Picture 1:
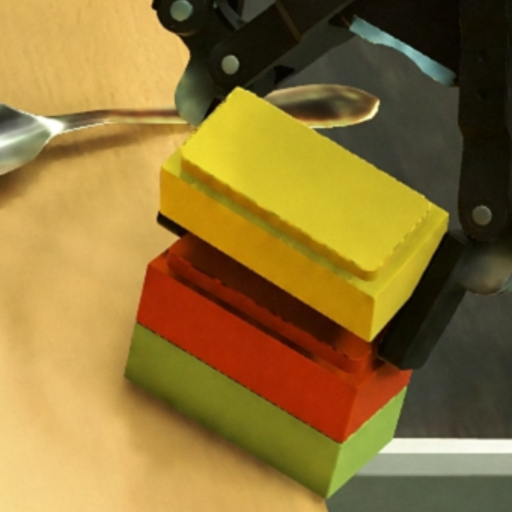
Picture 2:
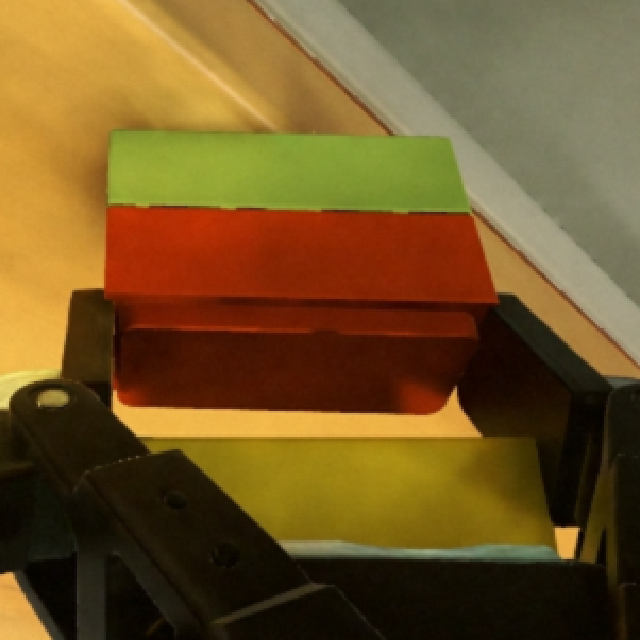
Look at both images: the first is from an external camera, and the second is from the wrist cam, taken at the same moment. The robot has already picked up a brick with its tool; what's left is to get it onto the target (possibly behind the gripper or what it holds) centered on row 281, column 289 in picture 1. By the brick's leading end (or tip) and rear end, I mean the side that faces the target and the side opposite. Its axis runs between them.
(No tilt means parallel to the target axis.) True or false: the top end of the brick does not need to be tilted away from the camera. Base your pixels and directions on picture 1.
False

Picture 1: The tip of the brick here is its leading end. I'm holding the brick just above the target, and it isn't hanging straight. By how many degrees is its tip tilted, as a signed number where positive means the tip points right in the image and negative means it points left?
6°

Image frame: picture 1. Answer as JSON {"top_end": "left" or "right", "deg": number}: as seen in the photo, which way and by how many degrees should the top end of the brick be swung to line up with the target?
{"top_end": "right", "deg": 6}

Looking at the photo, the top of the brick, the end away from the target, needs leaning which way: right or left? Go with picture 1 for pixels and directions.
right
